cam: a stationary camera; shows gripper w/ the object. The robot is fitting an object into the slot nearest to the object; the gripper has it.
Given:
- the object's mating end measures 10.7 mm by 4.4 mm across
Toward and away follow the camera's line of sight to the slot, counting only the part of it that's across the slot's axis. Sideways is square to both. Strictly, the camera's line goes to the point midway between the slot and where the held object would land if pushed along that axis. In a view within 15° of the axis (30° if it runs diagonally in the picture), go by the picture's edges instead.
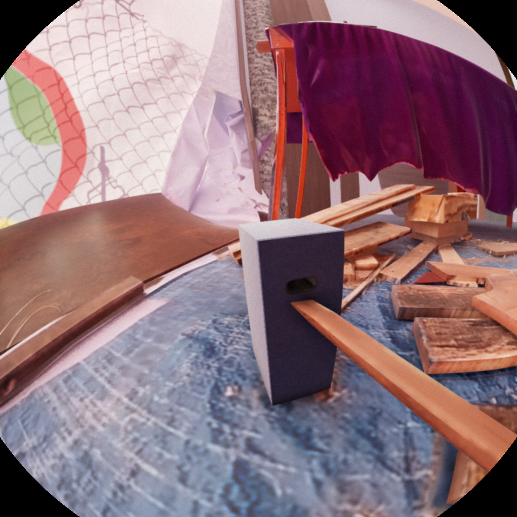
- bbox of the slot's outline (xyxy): [287, 277, 315, 293]
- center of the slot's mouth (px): [301, 285]

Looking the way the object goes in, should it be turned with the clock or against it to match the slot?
Against it

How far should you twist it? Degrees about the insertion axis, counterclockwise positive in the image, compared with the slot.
+11.9
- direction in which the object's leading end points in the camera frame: [-0.38, -0.28, 0.88]

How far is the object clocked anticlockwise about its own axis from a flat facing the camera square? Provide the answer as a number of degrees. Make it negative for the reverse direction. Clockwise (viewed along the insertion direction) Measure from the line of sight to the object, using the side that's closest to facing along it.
35.6
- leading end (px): [302, 301]

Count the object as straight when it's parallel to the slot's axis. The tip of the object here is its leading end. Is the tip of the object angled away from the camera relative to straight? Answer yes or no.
no

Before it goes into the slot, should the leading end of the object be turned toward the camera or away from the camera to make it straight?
away
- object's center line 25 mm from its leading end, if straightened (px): [335, 338]
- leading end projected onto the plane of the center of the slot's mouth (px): [300, 299]

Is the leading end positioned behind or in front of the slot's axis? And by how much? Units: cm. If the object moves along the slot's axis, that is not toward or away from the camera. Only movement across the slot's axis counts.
0.4 cm behind

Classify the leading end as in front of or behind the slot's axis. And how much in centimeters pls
0.4 cm behind

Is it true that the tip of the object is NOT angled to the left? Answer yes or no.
no

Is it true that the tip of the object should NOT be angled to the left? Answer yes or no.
yes
